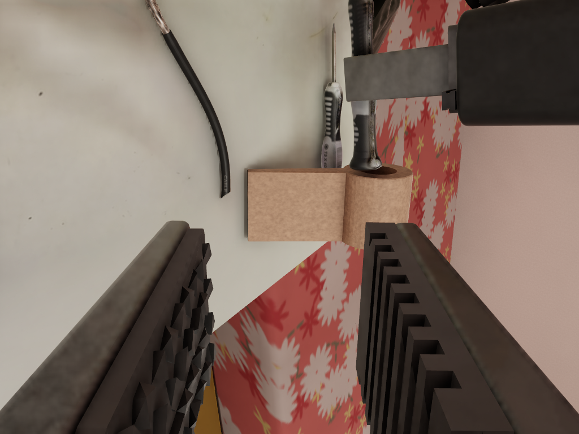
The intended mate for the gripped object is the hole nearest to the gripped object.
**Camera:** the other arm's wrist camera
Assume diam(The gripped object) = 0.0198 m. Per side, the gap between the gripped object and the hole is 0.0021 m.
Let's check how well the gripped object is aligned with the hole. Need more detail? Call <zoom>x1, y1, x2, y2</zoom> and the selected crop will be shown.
<zoom>300, 90, 430, 220</zoom>
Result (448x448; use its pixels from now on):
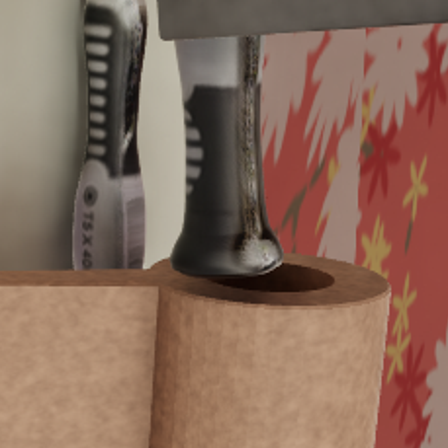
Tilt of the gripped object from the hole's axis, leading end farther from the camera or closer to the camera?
closer
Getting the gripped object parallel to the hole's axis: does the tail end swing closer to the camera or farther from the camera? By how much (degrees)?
closer, 2°
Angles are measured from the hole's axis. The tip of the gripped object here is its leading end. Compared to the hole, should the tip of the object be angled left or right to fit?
Left.
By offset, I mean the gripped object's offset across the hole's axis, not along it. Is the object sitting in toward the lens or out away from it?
in
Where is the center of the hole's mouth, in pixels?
(267, 276)
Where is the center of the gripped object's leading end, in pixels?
(227, 271)
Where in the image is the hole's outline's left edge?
(200, 272)
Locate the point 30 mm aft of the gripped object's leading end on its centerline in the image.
(220, 97)
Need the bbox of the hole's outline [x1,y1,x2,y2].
[201, 261, 334, 292]
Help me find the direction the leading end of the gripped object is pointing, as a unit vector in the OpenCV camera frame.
[0.08, 0.96, 0.28]
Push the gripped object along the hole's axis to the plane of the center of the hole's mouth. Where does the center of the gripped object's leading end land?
(225, 291)
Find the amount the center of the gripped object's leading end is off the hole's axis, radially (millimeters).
15 mm
